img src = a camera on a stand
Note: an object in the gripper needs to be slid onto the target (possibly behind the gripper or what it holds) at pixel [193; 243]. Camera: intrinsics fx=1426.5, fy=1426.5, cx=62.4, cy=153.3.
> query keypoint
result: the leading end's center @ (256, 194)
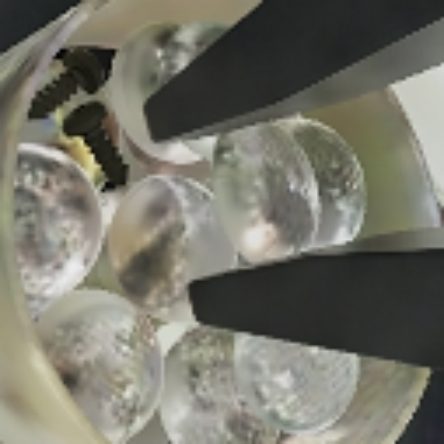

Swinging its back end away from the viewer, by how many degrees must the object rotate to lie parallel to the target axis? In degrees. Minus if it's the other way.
-18

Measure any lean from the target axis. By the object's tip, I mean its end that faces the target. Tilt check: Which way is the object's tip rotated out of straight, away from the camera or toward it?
The tip is rotated 18° toward the camera.

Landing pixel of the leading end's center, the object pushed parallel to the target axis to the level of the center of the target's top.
(205, 208)

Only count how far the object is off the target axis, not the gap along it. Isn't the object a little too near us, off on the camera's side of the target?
No

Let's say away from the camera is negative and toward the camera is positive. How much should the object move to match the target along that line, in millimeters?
+3 mm

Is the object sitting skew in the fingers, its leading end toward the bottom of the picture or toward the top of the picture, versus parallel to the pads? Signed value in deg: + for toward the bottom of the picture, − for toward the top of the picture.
0

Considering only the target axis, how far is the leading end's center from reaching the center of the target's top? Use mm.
8 mm

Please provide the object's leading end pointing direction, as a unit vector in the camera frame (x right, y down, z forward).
[-0.75, 0.23, 0.62]
